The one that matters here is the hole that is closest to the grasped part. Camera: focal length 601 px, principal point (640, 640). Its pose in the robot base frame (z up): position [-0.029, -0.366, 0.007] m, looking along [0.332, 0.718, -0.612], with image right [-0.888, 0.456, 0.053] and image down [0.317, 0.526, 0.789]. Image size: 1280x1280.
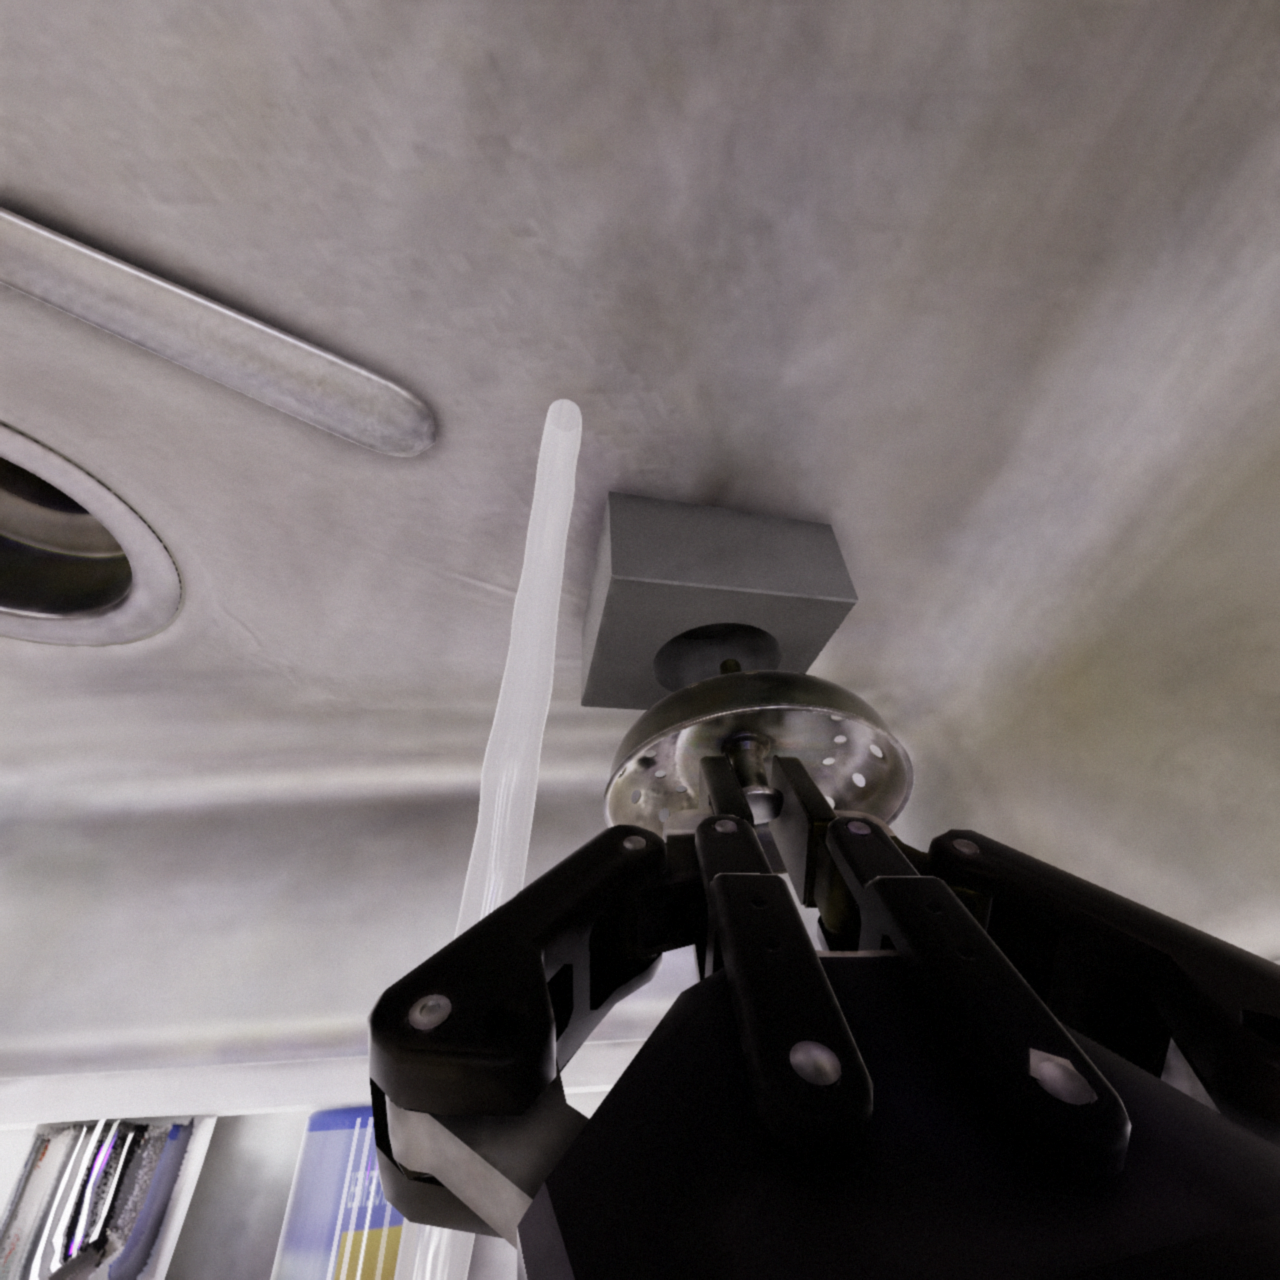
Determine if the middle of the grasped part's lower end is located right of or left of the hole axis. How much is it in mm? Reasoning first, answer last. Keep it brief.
Leading end at (729, 664), hole at (716, 664)
Gap along the axis ≈ 0.7 mm
Pushed straight in, it lands at (729, 662)
Its miss has a component of 12.4 px right
Scale that way ≈ 3.14 px/mm
Offset = 12.4 / 3.14 = 3.9 mm
Answer: Right, 3.9 mm

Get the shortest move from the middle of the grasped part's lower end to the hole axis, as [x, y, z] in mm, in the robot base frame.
[3.7, -1.4, 0.0]

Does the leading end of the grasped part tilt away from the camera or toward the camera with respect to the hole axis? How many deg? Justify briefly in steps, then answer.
If it were straight, the grasped part would be seen about 56° from end-on
It's seen about 46° from end-on
Its rear end leans 56 - 46 = 10° toward the camera, so its leading end points away from the camera
Answer: Away, 10°

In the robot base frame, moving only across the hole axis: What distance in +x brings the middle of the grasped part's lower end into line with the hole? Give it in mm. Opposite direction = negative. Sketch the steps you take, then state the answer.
Move right ≈ -4.0 mm, along [-0.96, 0.27, 0.00]
Move away from the camera ≈ -0.3 mm, along [0.27, 0.96, 0.00]
x: -4.0 × -0.96 + -0.3 × 0.27 = 3.8 mm
Answer: 3.8

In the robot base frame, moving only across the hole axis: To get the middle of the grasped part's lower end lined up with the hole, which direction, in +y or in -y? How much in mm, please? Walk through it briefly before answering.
Move right ≈ -4.0 mm, along [-0.96, 0.27, 0.00]
Move away from the camera ≈ -0.3 mm, along [0.27, 0.96, 0.00]
y: -4.0 × 0.27 + -0.3 × 0.96 = -1.4 mm
Answer: -y, 1.4 mm

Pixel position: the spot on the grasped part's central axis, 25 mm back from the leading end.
(740, 725)

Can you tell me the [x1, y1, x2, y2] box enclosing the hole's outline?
[652, 623, 781, 698]

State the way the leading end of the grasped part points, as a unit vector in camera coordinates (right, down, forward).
[-0.02, -0.68, 0.73]

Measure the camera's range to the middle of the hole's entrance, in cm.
19.5 cm

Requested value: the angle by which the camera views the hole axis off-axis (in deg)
55°

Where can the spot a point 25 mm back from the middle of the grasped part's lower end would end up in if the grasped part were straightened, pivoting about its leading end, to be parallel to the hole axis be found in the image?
(741, 733)
